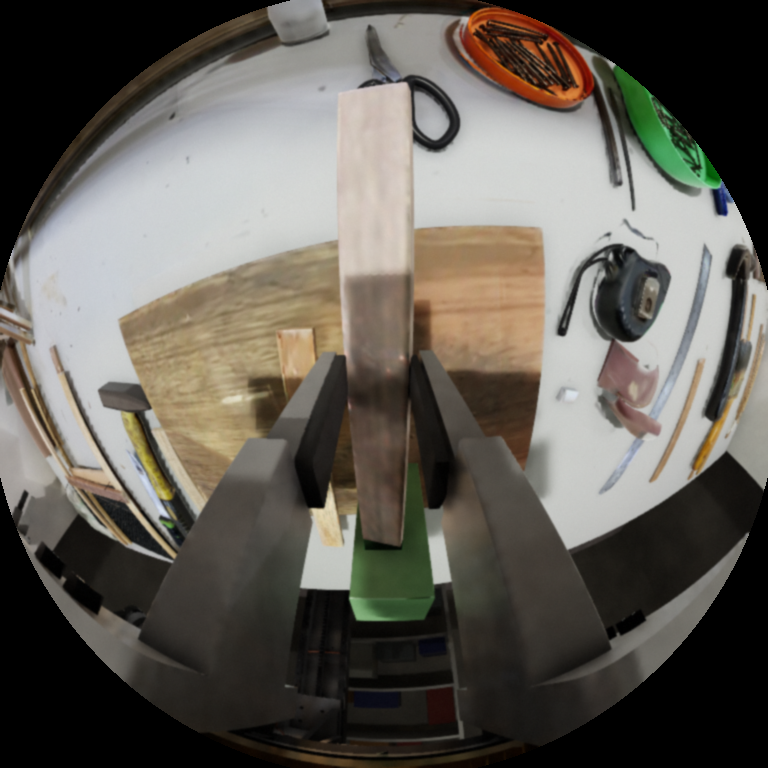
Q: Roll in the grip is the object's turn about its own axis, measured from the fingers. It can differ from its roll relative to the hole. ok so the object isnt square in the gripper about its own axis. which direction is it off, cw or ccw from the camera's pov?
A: cw
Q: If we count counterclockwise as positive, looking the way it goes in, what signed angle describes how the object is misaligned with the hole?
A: -15°
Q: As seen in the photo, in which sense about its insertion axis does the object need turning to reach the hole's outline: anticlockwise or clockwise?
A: anticlockwise
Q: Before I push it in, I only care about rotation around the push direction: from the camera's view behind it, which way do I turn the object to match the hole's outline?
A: Counterclockwise
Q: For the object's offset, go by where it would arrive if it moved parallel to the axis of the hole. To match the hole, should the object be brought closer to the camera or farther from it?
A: Closer
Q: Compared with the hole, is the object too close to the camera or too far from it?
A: Too far
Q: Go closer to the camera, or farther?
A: Closer.
